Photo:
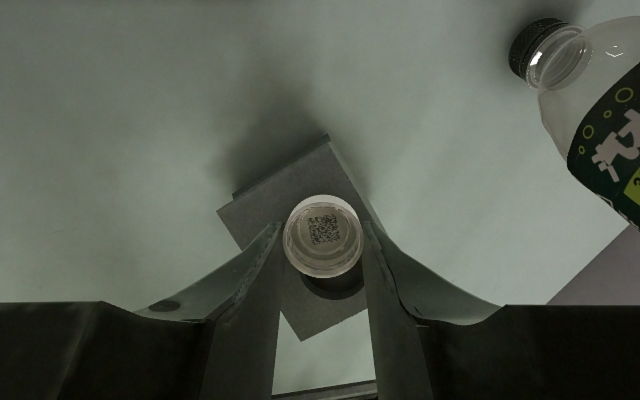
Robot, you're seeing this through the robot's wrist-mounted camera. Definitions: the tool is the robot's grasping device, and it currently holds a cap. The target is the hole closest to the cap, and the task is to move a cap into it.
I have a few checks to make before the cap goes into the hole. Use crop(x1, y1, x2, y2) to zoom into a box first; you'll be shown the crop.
crop(160, 30, 470, 340)
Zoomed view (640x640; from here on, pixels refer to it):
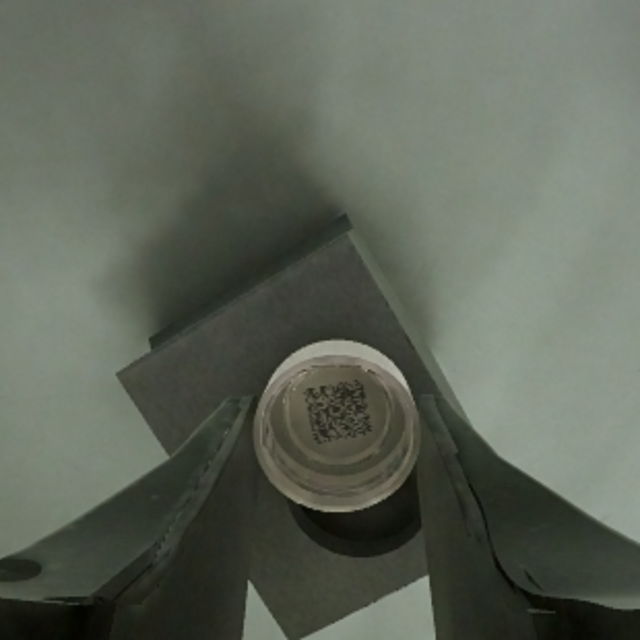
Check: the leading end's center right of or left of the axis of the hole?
Left
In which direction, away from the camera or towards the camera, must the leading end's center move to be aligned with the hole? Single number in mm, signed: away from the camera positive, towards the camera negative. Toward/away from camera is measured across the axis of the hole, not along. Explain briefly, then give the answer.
Leading end at [338, 409], hole at [359, 488]
Gap along the axis ≈ 18.9 mm
Pushed straight in, it lands at [344, 386]
Its miss has a component of 96.7 px towards the camera
Scale that way ≈ 4.3 px/mm
Offset = 96.7 / 4.3 = 22.5 mm
Answer: 22.5
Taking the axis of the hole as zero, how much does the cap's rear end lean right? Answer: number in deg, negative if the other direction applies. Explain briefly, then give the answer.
Leading end at [338, 409]
10 mm back along its center line: [337, 428]
If it were straight, that would be at [334, 424]
The difference has a component of 3.6 px right
At about 5.43 px/mm, that's 3.6 / 5.43 = 0.7 mm
Its rear end leans asin(0.7 / 10) = 4° that way, so its leading end points left
Answer: 4
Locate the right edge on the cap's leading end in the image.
[410, 421]
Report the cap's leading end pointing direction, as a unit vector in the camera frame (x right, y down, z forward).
[0.03, -0.26, 0.96]
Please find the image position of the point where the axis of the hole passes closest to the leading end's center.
[354, 522]
